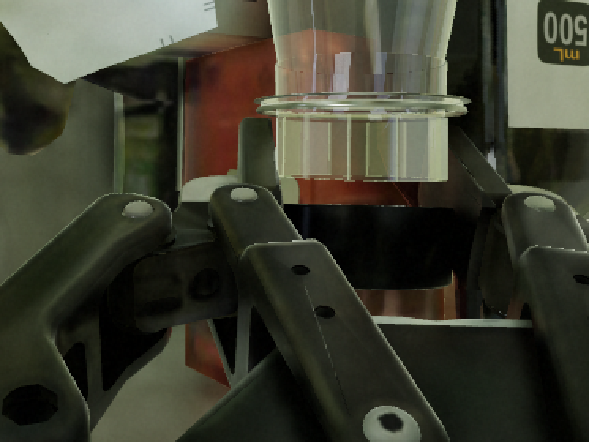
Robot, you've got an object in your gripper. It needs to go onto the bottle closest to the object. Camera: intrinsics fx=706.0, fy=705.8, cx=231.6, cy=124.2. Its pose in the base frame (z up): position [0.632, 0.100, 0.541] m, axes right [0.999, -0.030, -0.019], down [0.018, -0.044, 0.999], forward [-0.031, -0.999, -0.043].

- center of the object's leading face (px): (356, 205)
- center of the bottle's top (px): (358, 177)
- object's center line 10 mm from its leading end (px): (355, 252)
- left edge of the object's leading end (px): (263, 202)
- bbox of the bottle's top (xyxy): [275, 174, 445, 181]
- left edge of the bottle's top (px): (274, 175)
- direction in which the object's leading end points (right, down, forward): [0.03, -0.99, 0.12]
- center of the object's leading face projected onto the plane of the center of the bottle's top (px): (356, 176)
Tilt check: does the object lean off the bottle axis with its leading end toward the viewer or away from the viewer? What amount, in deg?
4° away
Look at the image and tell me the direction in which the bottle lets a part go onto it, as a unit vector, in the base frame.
[0.00, 0.00, -1.00]
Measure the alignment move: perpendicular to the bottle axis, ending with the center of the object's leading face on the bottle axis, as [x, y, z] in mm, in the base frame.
[-0.8, 8.1, 0.0]
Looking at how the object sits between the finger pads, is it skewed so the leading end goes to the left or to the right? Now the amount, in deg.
0°
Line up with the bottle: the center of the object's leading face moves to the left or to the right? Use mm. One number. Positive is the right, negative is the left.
0.4
